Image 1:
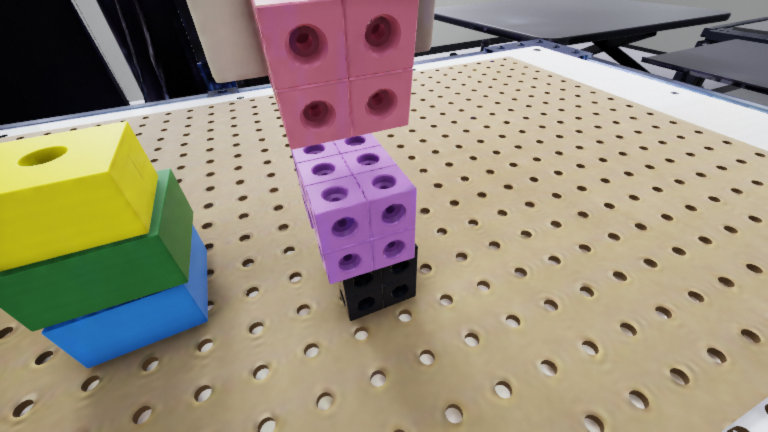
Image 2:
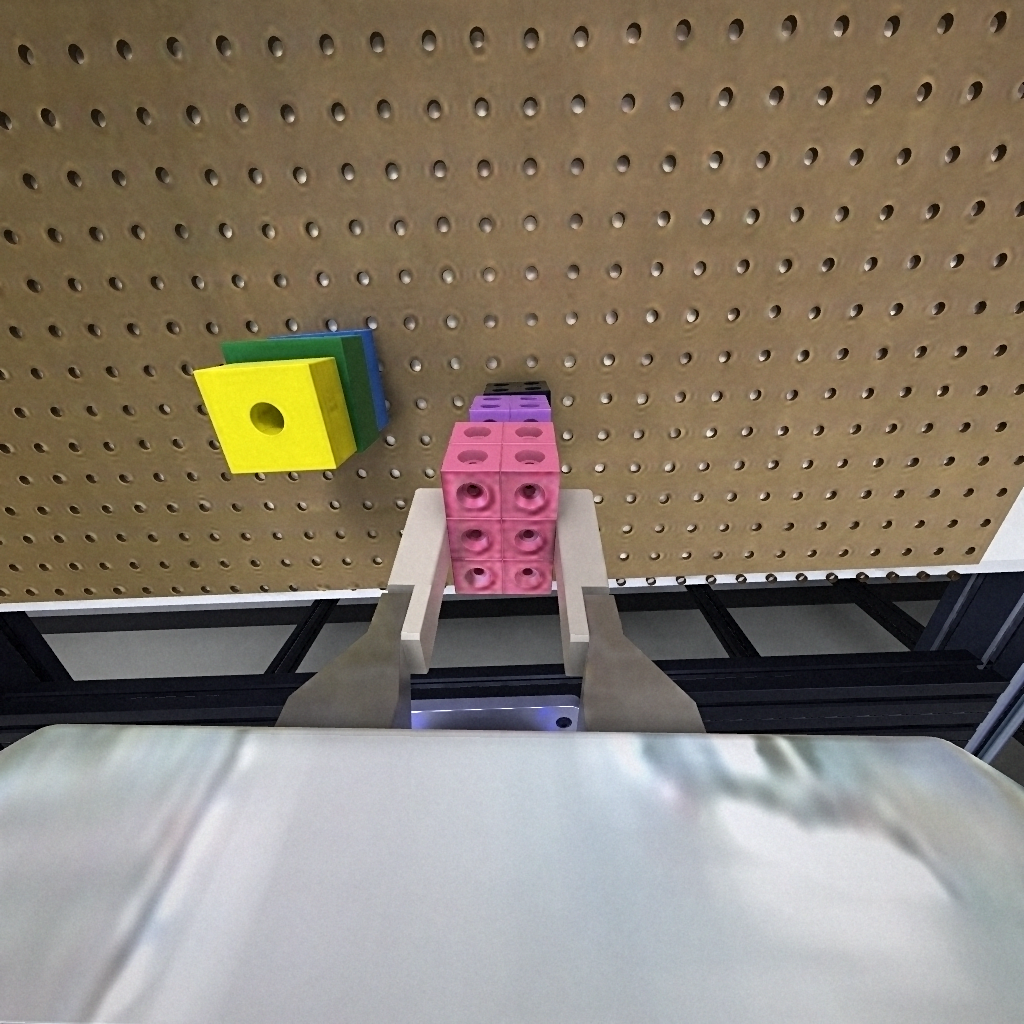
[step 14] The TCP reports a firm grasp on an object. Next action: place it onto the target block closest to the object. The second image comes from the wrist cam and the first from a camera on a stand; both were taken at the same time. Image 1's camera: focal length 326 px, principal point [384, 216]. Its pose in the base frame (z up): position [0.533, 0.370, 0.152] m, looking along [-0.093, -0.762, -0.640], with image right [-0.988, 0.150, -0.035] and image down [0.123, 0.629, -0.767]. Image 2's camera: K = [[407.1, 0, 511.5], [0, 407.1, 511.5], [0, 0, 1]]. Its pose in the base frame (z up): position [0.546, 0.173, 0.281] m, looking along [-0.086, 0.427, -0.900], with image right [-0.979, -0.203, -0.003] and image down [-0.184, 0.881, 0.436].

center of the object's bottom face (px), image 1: [329, 93]
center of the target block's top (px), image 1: [346, 163]
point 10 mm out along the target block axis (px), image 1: [343, 143]
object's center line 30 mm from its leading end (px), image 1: [318, 4]
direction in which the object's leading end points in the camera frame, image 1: [-0.02, 0.65, 0.76]
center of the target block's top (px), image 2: [510, 466]
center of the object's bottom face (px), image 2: [505, 483]
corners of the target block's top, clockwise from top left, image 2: [467, 409], [551, 408], [548, 516], [474, 517]
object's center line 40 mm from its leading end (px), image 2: [501, 539]
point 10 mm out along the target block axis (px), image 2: [510, 472]
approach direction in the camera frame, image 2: [0.00, -0.44, 0.90]
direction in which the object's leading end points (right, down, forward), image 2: [0.02, -0.59, 0.81]
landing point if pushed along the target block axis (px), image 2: [506, 461]
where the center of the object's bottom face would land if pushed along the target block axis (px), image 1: [339, 162]
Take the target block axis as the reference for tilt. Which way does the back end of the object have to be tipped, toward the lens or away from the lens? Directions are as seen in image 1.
Away from the lens
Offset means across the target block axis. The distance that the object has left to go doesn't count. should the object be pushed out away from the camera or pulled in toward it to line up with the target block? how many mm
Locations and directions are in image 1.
pulled in toward the camera, 2.1 mm
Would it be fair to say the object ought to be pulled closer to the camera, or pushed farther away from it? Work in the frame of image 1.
pulled
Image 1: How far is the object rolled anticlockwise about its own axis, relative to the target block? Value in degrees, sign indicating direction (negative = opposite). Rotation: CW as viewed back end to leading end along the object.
-1
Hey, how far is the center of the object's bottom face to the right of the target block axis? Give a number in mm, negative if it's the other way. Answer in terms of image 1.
-2.9
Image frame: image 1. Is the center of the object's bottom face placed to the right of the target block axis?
no
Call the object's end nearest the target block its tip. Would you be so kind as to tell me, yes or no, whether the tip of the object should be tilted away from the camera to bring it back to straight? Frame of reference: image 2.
Yes
